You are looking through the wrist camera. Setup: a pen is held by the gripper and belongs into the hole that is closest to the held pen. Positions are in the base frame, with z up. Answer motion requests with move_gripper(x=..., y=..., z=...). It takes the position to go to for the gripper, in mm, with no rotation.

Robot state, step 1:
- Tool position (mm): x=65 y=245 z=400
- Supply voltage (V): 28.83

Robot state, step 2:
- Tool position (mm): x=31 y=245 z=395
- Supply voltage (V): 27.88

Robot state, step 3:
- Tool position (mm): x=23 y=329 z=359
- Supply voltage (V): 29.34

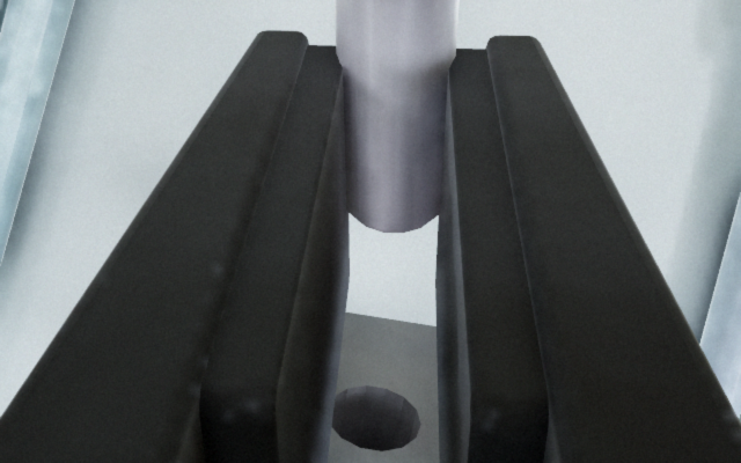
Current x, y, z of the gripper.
x=23 y=329 z=359
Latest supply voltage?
29.34 V
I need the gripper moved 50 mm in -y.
move_gripper(x=23, y=279, z=359)
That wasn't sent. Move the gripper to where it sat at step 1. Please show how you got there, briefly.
Now at x=23 y=329 z=359
Move by x=42 y=-84 z=41
x: 23 + 42 = 65
y: 329 - 84 = 245
z: 359 + 41 = 400
So: move_gripper(x=65, y=245, z=400)
